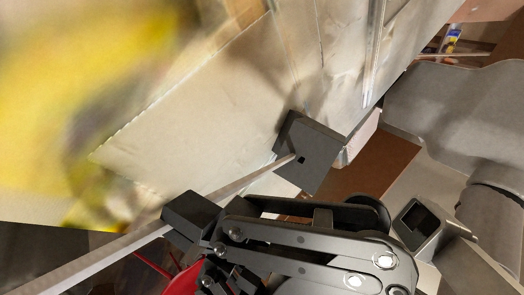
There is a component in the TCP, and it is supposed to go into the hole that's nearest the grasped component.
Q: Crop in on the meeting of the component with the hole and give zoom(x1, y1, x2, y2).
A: zoom(250, 100, 350, 200)
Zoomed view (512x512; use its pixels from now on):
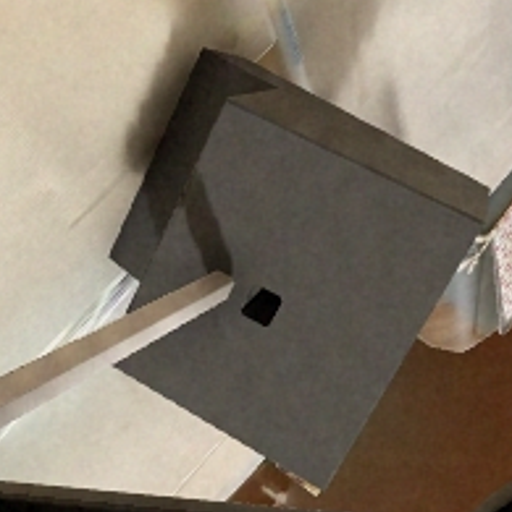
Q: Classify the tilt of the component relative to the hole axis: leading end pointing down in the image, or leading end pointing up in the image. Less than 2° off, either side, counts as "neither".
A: neither
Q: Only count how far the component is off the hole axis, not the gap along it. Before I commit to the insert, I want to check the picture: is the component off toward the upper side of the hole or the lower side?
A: It's off toward the upper side in the picture.
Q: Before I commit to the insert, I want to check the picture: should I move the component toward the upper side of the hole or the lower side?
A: Move it toward the lower side in the picture.
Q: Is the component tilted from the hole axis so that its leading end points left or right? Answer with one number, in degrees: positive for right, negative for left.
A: +5
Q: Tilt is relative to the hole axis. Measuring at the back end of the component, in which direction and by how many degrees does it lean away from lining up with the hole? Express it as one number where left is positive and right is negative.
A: +5°
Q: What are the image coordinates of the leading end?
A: [220, 285]
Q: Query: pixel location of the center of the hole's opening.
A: [261, 305]
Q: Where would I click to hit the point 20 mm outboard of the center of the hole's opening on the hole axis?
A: [237, 329]
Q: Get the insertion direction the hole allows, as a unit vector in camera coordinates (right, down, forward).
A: [0.42, -0.18, 0.89]
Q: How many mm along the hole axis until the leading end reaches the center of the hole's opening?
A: 3 mm
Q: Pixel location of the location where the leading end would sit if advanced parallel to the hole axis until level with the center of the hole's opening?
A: [224, 282]
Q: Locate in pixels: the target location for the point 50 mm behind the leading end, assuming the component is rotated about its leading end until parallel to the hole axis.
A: [140, 350]
